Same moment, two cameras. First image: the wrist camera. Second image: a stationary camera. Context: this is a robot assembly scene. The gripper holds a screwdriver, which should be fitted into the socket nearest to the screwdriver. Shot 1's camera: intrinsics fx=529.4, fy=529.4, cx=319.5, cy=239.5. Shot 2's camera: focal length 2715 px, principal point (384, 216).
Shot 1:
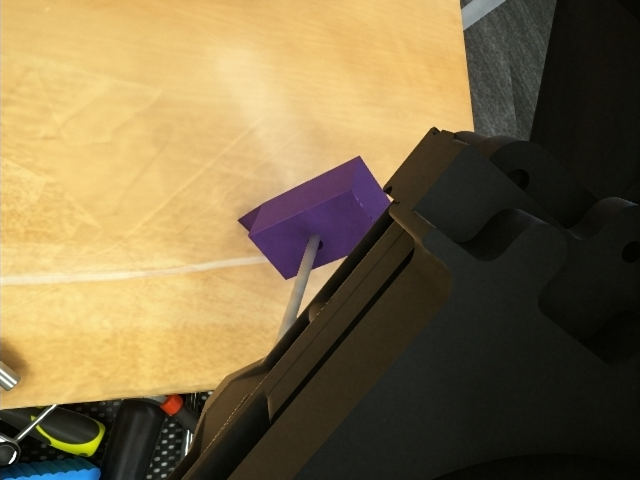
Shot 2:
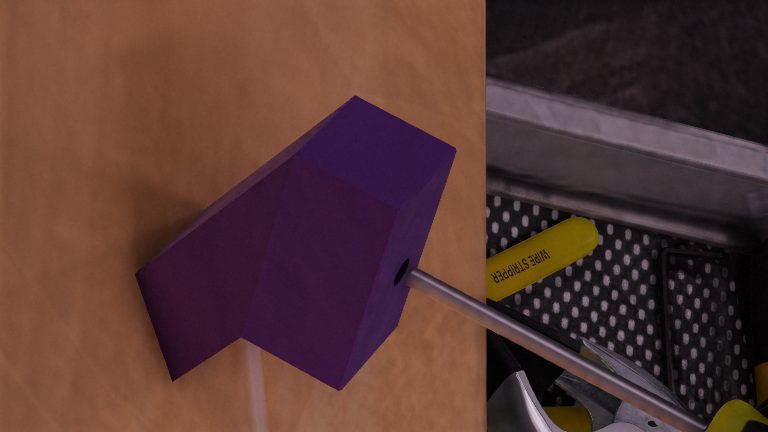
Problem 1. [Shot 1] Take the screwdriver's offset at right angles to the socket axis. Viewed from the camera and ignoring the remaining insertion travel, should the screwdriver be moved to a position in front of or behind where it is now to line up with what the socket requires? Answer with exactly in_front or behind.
behind
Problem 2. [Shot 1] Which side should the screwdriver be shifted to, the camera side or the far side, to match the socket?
The far side, 7 mm.
